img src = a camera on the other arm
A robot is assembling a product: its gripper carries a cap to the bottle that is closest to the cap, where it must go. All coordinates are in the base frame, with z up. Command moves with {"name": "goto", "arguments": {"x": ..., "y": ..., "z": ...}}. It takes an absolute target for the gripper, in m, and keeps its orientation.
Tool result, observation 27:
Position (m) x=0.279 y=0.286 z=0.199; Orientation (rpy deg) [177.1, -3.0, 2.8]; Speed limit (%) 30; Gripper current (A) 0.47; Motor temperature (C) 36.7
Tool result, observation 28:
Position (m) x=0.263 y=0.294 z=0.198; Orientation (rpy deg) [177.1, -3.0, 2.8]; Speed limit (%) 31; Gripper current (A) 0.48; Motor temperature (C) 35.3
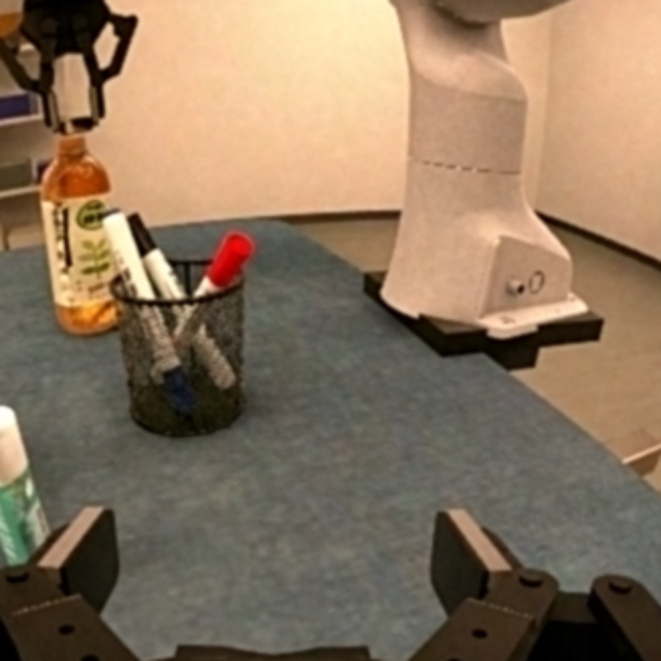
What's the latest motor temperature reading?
35.3 C
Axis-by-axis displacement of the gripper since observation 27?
x=-0.016 y=0.008 z=-0.001
